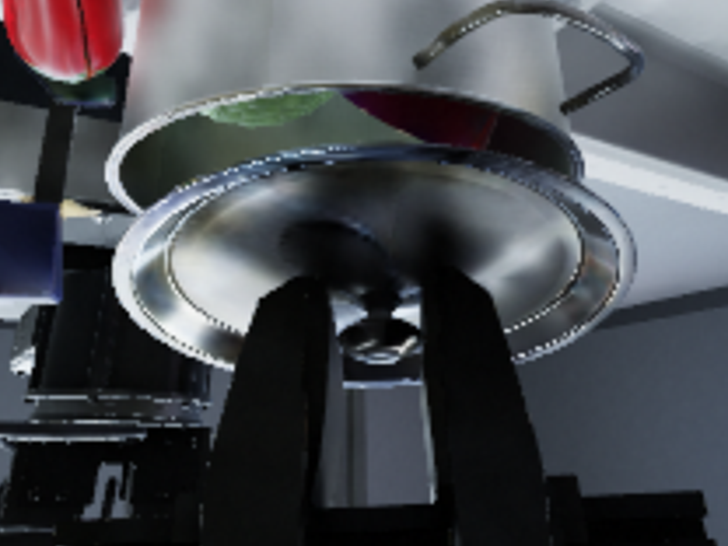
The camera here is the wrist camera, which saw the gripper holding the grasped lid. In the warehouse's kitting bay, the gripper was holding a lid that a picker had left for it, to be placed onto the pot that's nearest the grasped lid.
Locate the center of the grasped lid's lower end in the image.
(378, 276)

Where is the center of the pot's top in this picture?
(351, 198)

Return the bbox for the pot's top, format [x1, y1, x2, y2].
[104, 87, 583, 257]

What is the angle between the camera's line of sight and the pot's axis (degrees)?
70.2°

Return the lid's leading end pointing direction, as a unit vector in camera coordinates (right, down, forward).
[-0.04, -0.81, 0.59]

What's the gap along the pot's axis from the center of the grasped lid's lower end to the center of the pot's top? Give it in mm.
15.8 mm

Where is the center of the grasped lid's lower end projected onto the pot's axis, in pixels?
(352, 274)

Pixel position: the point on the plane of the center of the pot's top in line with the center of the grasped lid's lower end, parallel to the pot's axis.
(377, 201)

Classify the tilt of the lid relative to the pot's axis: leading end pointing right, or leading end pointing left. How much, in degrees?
Right, 0.3°

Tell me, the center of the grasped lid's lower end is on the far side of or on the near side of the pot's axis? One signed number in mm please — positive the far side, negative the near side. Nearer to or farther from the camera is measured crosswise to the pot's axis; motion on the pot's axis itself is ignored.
1.7

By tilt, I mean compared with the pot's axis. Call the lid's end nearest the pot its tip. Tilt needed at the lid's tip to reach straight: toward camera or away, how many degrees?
Toward, 14.4°

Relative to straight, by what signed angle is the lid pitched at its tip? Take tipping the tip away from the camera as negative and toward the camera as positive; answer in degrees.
-14.4°
